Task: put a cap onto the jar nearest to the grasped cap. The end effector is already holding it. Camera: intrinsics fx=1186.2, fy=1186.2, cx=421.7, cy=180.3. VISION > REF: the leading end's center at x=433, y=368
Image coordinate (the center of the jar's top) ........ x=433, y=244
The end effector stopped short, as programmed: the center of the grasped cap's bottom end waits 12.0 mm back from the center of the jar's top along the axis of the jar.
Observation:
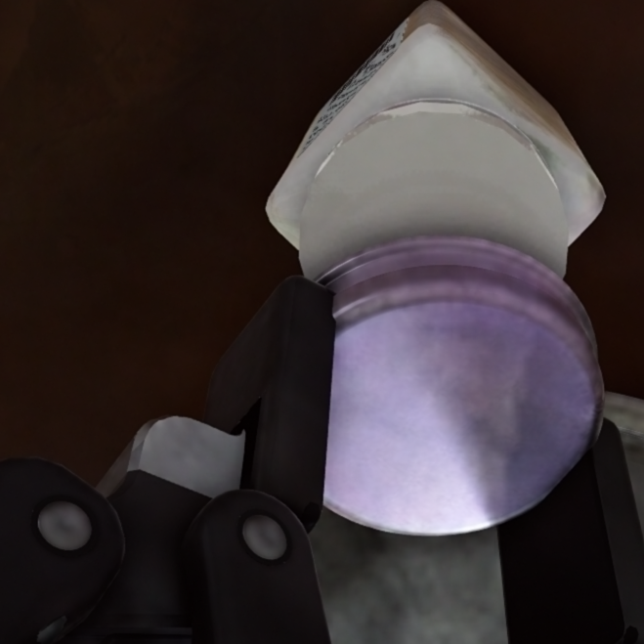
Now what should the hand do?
Swing the cap's tail end 6° left and 18° toward the camera, pivoting on its leading end. Move the cap 14.0 mm toward the camera. Then push it straight on.
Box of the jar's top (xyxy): [298, 111, 567, 371]
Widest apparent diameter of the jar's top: 270 px
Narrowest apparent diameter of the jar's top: 258 px
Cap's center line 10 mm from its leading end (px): x=439, y=419
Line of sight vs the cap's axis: 40°
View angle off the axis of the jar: 16°
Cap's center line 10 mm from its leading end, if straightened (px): x=432, y=397
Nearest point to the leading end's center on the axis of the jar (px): x=432, y=269
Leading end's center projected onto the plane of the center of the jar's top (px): x=433, y=338
